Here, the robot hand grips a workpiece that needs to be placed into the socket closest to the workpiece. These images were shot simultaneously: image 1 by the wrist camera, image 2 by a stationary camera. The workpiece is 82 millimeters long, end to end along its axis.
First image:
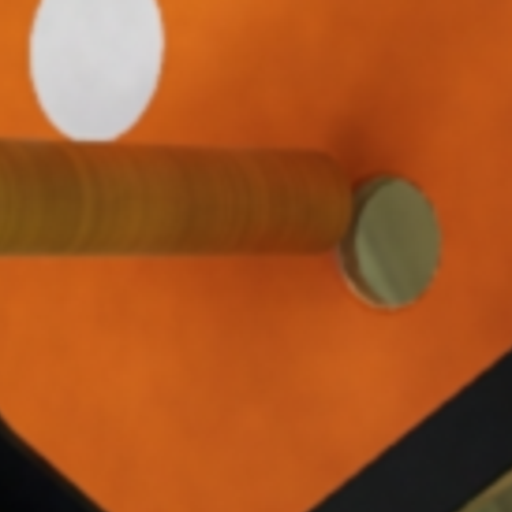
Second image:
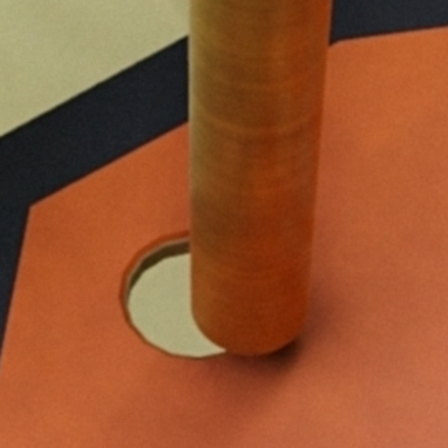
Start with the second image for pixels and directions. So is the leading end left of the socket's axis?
no
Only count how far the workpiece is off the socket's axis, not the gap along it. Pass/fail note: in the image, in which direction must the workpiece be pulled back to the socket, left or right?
Left
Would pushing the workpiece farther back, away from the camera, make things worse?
No
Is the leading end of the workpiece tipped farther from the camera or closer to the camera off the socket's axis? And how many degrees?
0.1° closer
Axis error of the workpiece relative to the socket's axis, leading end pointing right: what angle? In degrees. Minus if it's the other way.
+0.4
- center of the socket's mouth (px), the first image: [384, 243]
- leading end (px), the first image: [323, 202]
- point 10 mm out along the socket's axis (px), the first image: [292, 242]
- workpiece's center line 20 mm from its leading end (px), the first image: [133, 199]
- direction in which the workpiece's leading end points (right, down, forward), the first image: [0.77, 0.04, 0.64]
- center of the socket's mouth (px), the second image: [194, 293]
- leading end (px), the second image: [248, 315]
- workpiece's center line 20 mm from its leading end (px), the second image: [254, 155]
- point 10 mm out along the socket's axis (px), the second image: [195, 219]
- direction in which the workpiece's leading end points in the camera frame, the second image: [0.15, 0.53, 0.83]
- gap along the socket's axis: 2 mm
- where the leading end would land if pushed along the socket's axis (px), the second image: [247, 331]
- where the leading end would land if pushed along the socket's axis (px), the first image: [345, 203]
